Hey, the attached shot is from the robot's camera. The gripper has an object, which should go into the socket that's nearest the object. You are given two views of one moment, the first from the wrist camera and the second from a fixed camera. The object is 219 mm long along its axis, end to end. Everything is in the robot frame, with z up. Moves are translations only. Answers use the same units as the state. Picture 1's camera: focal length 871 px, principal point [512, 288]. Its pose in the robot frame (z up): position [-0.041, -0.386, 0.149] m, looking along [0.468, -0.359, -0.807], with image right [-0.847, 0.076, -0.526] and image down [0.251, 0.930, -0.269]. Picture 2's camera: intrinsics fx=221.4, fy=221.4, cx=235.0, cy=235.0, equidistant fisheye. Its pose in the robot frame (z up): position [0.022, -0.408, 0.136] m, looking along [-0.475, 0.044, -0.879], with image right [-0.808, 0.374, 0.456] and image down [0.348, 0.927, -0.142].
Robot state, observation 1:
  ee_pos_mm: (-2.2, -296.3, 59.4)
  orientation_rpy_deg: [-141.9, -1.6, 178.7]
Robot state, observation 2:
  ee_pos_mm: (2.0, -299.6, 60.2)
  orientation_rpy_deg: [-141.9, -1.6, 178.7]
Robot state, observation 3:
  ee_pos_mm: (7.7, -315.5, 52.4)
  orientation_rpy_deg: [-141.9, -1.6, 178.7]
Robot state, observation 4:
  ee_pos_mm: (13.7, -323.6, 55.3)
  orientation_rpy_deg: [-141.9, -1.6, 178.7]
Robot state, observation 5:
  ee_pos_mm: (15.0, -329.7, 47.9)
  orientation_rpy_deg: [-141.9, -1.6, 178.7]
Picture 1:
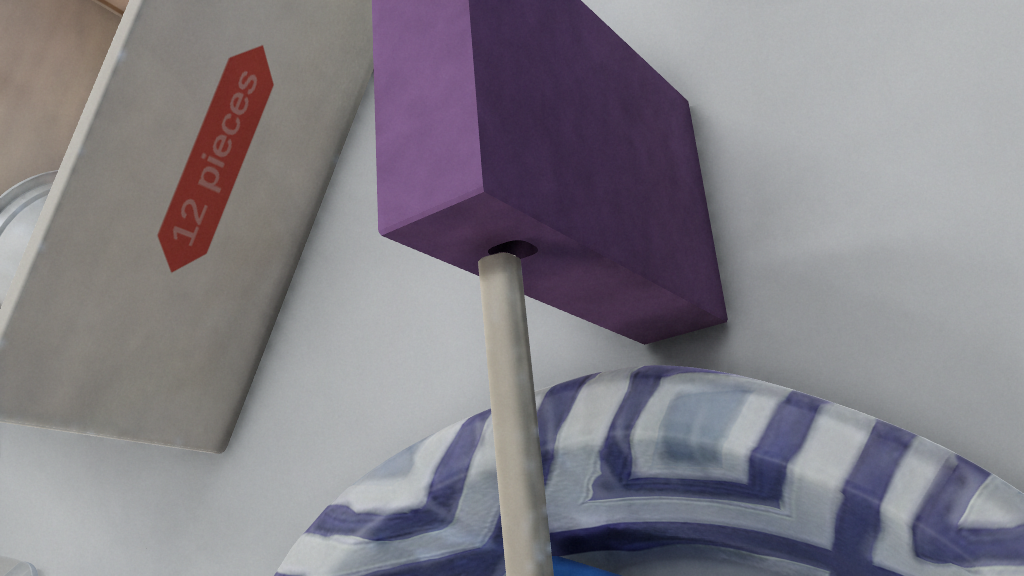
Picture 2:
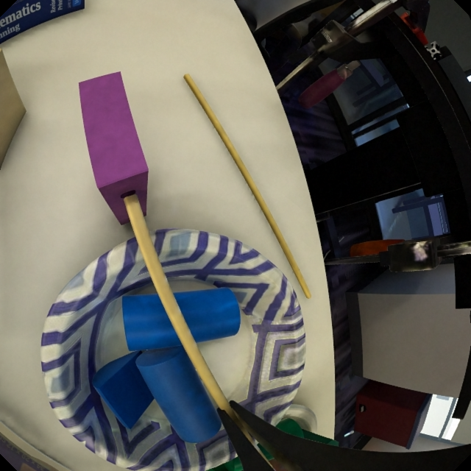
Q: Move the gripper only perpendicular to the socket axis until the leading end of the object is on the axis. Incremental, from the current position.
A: (0.0, 0.0, -3.8)
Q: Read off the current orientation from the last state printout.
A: [-141.9, -1.6, 178.7]
